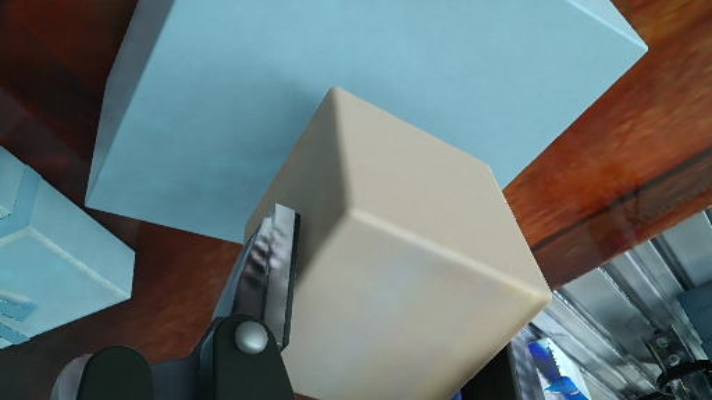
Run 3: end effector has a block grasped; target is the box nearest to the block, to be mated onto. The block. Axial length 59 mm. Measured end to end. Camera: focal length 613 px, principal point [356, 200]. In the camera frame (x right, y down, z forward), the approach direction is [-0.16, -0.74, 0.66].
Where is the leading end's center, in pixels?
[364, 194]
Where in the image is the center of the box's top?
[358, 131]
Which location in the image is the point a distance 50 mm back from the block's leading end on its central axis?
[385, 311]
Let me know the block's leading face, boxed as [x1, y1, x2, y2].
[243, 81, 490, 283]
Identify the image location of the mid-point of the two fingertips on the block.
[383, 262]
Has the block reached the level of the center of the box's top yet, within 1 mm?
No
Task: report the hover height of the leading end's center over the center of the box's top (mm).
30.5 mm
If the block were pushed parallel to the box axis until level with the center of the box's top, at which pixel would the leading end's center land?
[350, 130]
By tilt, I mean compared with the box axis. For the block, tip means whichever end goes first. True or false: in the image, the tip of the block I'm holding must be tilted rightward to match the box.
False
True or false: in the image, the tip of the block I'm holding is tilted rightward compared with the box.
True
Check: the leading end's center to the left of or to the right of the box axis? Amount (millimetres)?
Left, 2.7 mm
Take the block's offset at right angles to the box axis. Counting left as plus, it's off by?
2.7 mm
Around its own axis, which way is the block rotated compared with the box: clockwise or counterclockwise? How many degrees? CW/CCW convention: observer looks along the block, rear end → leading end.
Clockwise, 1°
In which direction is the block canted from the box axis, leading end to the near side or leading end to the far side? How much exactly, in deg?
Far side, 13°
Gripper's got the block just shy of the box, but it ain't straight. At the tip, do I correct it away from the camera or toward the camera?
Toward
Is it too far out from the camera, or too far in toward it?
Too far in toward the camera, 1.3 mm.
